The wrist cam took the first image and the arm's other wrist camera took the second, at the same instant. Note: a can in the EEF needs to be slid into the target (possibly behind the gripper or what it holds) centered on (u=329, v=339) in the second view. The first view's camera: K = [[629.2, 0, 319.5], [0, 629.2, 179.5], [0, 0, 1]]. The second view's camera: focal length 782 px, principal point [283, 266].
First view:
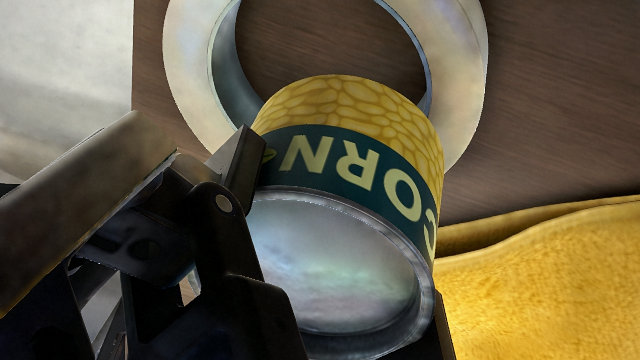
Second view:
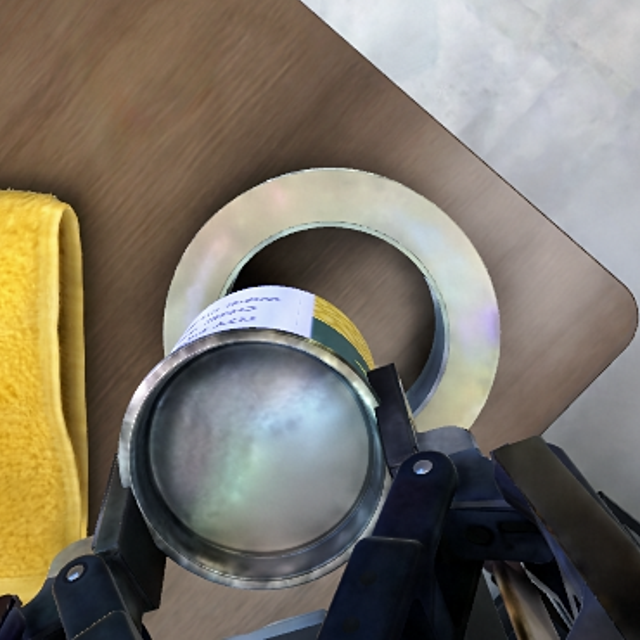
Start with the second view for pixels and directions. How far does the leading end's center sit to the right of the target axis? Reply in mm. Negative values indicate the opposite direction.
-16
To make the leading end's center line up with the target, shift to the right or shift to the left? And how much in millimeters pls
Right, 16 mm
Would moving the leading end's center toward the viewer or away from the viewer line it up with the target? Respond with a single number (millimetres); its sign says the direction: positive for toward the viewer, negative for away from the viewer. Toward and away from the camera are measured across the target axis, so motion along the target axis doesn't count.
10
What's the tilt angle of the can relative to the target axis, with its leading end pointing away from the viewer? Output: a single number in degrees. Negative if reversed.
-1
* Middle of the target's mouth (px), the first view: [315, 86]
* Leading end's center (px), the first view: [345, 159]
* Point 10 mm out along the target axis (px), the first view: [308, 101]
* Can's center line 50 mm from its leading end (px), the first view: [309, 272]
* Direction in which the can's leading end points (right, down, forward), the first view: [0.22, -0.62, 0.75]
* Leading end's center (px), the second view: [273, 386]
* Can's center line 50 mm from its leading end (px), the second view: [258, 453]
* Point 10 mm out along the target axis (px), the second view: [329, 347]
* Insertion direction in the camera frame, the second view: [0.05, -0.16, 0.98]
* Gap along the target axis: 24 mm
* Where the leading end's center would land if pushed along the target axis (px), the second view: [277, 364]
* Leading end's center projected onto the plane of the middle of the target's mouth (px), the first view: [359, 119]
